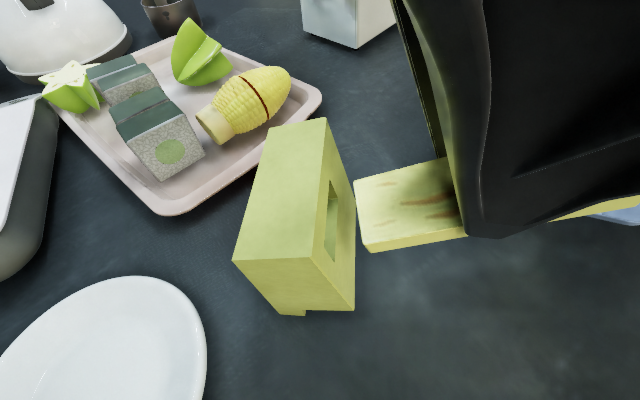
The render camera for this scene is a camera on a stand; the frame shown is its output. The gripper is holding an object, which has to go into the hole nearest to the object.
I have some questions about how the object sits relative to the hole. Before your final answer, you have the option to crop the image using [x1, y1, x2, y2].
[280, 140, 470, 330]
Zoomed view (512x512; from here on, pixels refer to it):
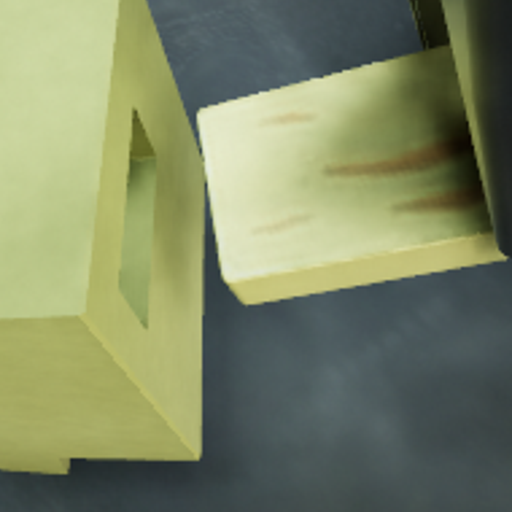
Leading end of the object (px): (217, 206)
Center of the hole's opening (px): (140, 214)
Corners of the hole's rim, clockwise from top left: (133, 104), (156, 157), (146, 331), (118, 289)
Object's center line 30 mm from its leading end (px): (454, 154)
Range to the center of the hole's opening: 9.5 cm
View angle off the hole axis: 75.1°
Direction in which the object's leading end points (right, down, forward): [-0.93, 0.23, 0.29]

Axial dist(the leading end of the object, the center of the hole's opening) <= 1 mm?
No
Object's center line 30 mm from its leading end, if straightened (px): (460, 185)
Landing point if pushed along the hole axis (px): (151, 212)

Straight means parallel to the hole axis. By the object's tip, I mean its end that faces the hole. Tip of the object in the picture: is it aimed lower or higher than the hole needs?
lower

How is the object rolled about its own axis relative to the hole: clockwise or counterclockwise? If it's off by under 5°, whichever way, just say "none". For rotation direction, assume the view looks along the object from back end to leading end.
Counterclockwise

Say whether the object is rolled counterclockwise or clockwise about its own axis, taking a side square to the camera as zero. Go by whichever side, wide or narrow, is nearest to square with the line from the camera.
Clockwise

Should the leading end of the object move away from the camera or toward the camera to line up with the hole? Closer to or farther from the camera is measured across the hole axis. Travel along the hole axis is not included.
Toward

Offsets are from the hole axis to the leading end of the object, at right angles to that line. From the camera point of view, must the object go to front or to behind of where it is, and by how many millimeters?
To front, 6.2 mm

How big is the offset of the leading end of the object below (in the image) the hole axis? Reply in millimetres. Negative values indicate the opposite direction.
-0.2
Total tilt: 7.5°
